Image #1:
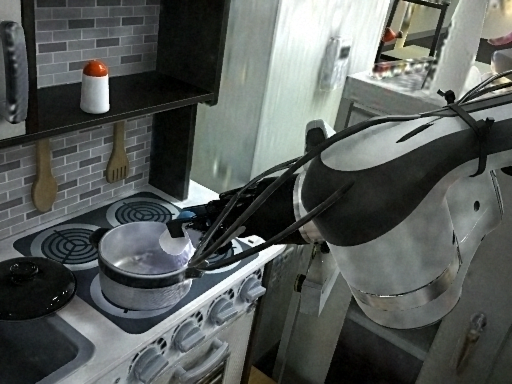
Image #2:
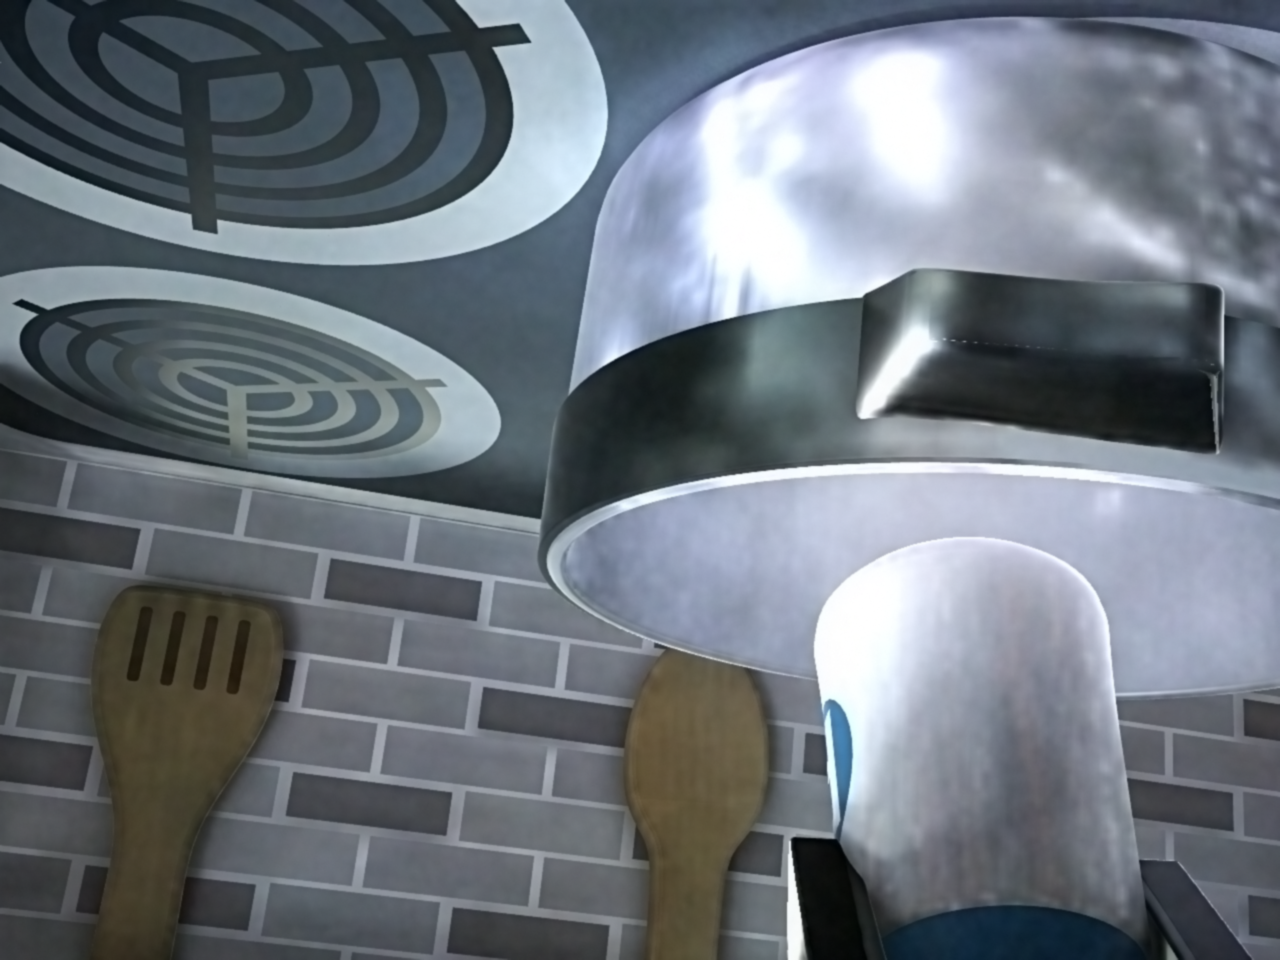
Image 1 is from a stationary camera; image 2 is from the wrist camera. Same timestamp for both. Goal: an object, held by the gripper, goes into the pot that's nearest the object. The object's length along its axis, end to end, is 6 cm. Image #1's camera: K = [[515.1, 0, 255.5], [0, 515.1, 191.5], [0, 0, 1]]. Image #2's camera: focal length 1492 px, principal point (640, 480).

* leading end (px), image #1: (171, 244)
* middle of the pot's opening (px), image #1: (148, 245)
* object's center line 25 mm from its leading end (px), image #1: (179, 233)
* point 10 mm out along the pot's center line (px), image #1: (149, 239)
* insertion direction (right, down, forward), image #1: [-0.15, 0.88, 0.46]
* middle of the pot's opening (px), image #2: (974, 613)
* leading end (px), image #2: (956, 621)
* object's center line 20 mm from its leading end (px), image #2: (973, 759)
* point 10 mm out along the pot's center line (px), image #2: (972, 683)
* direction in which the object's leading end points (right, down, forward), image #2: [0.05, -0.71, 0.71]
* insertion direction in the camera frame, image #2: [0.10, -0.94, 0.32]
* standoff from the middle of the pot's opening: 8.4 mm
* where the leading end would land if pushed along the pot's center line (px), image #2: (958, 554)
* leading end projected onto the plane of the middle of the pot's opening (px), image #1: (170, 250)
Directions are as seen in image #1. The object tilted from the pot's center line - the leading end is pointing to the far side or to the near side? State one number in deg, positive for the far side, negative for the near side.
16
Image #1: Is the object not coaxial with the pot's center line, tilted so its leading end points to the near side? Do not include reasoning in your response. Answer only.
no
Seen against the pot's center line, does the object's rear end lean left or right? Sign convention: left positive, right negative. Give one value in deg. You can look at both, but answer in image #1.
-21
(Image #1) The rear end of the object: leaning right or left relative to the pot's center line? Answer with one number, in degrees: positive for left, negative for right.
-21
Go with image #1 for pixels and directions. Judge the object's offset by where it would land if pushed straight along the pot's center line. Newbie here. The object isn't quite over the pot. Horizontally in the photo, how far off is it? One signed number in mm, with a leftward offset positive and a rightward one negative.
-27.6 mm
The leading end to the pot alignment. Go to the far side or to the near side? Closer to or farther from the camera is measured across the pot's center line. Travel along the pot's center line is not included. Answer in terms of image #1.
far side
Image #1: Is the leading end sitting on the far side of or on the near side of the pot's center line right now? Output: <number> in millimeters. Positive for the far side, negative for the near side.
-7.3
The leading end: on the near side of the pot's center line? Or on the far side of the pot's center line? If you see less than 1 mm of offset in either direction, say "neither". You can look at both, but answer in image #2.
near side
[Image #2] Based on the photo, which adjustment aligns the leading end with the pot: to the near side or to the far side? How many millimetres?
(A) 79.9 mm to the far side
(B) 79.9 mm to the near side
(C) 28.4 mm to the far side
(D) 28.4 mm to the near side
C
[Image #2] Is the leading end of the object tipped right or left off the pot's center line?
left
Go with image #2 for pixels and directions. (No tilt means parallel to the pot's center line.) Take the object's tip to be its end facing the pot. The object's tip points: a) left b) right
a
